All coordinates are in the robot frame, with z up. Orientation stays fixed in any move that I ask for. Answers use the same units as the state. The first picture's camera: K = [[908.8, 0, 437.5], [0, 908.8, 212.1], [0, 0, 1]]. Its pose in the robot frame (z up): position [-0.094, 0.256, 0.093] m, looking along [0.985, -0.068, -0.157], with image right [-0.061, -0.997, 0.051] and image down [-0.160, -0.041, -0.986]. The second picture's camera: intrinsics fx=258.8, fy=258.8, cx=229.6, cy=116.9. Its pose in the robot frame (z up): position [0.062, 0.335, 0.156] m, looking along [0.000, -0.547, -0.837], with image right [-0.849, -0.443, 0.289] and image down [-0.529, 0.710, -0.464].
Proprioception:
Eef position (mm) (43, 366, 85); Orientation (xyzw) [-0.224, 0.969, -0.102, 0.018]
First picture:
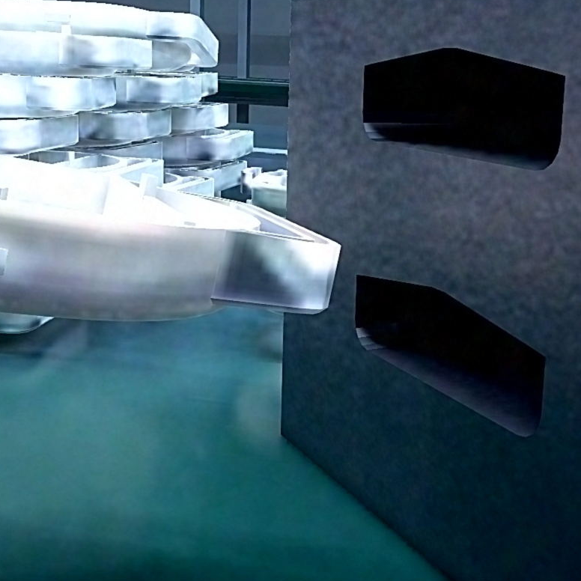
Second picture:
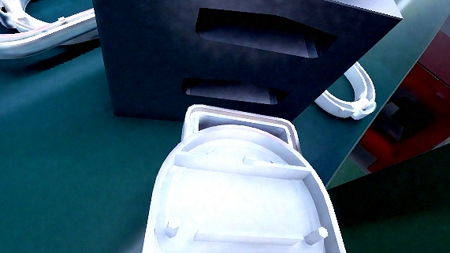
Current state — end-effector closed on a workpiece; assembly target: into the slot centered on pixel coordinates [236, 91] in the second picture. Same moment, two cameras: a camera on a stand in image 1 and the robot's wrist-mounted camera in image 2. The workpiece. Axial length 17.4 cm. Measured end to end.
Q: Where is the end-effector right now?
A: (43, 366, 85)

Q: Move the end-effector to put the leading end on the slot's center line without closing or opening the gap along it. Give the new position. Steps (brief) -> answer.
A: Now at (43, 366, 85)
Move by (-5, -3, -17)
x: 43 - 5 = 38
y: 366 - 3 = 363
z: 85 - 17 = 68
Answer: (38, 363, 68)
